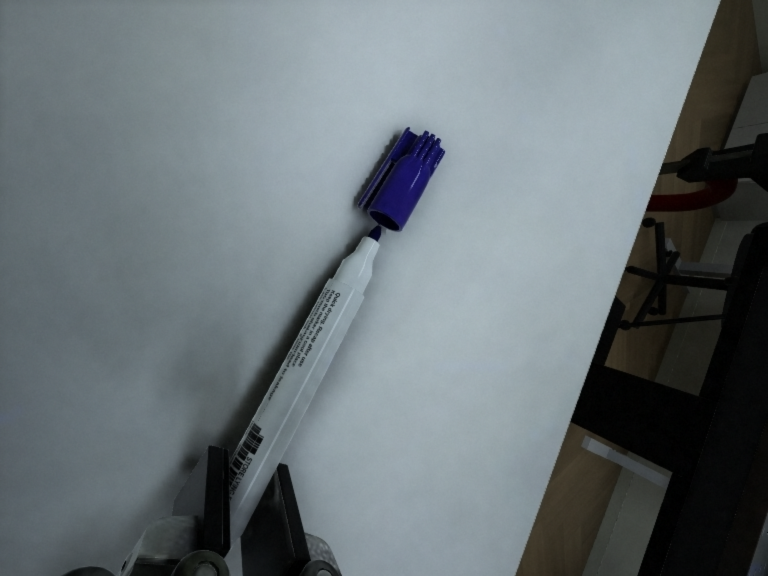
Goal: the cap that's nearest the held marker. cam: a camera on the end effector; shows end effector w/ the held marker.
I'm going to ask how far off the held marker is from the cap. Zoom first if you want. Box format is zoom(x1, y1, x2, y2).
zoom(320, 180, 420, 280)
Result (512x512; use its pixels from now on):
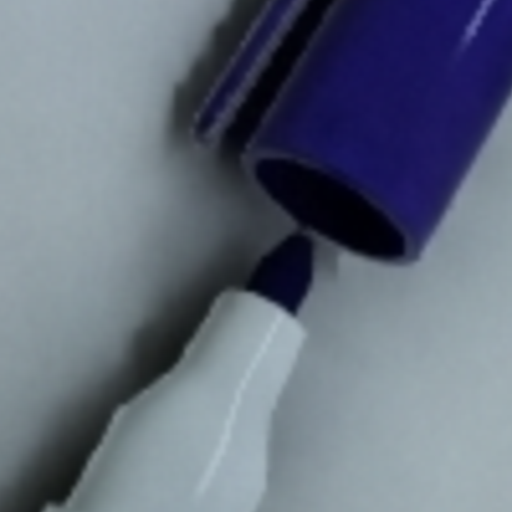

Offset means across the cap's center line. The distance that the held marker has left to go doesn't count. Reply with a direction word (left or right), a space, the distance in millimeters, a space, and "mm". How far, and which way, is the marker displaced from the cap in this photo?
left 0.6 mm

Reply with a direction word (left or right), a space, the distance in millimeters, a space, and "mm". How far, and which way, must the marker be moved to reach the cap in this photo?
right 0.6 mm

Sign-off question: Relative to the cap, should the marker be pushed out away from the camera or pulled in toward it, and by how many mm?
In toward the camera, 2.2 mm

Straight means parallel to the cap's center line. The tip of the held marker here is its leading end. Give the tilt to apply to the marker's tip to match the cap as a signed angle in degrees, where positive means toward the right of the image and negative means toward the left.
+2°

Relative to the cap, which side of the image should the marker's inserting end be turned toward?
Right

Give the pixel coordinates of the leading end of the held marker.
(306, 234)

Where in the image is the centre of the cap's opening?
(330, 209)

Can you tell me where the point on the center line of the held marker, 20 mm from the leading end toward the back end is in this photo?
(188, 456)

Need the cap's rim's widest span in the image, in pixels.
173 px

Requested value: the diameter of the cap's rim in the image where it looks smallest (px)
56 px

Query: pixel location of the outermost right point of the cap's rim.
(404, 254)

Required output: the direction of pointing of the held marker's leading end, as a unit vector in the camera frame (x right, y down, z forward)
[0.44, -0.87, 0.22]

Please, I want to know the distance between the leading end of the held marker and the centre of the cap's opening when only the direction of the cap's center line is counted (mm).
2.0 mm

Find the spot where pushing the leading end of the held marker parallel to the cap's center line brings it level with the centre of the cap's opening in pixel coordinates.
(318, 212)

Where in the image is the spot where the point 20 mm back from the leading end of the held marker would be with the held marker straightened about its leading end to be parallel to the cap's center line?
(178, 455)
